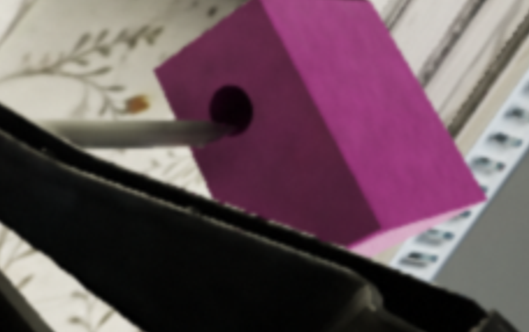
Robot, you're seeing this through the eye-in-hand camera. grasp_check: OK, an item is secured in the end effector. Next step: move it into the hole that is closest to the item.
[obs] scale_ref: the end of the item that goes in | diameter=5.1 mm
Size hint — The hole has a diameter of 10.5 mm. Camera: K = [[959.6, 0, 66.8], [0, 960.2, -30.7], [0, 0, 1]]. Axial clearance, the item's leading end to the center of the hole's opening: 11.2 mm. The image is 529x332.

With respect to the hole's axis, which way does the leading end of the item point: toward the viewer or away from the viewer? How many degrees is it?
Away, 2 degrees
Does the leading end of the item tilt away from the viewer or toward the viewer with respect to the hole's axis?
Away
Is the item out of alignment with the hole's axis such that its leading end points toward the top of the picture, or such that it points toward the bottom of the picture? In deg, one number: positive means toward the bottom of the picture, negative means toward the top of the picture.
3
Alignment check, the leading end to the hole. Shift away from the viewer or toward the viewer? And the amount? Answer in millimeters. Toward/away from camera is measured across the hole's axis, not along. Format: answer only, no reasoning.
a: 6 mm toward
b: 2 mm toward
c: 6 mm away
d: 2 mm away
c
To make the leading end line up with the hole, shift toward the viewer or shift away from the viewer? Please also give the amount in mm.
Away, 6 mm
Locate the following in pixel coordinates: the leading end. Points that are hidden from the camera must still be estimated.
(227, 133)
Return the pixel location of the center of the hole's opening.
(230, 110)
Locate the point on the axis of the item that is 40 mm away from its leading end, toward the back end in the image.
(89, 134)
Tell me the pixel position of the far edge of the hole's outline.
(209, 112)
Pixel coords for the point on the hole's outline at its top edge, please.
(227, 84)
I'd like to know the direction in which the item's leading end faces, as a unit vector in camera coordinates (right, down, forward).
[0.67, 0.12, 0.74]
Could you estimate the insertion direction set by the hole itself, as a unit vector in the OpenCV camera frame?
[0.68, 0.06, 0.73]
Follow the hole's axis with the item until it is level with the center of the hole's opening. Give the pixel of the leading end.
(258, 129)
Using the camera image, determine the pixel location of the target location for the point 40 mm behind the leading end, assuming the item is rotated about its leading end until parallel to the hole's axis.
(84, 149)
